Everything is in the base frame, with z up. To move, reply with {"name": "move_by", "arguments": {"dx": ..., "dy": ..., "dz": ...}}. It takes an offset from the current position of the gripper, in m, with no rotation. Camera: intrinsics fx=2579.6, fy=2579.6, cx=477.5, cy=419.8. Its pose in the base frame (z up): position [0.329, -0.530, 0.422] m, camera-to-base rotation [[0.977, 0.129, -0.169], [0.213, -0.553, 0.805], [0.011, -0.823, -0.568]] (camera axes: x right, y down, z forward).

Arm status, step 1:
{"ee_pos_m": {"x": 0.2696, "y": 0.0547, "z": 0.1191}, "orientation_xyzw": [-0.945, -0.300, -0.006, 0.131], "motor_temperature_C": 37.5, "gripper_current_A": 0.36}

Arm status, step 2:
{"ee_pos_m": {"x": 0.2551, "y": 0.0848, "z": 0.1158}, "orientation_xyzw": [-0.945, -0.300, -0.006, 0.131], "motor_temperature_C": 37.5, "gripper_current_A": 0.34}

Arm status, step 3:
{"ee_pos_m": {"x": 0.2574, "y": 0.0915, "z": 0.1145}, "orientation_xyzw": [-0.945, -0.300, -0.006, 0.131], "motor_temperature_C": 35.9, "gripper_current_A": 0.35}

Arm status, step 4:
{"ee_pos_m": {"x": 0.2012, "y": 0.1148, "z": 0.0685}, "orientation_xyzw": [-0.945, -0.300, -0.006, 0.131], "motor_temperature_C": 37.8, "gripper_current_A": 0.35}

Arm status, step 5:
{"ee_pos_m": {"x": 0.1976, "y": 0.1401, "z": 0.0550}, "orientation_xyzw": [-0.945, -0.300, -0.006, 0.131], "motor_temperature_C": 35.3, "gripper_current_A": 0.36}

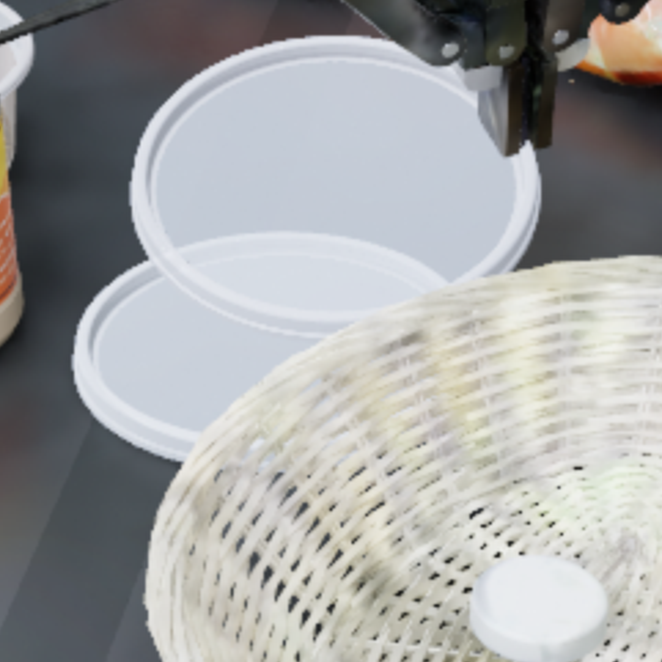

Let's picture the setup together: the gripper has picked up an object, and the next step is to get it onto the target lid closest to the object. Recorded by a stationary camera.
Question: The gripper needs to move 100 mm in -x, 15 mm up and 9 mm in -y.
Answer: {"name": "move_by", "arguments": {"dx": -0.1000, "dy": -0.0090, "dz": 0.0150}}
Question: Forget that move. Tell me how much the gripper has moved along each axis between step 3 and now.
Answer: {"x": -0.0598, "y": 0.0486, "z": -0.0595}
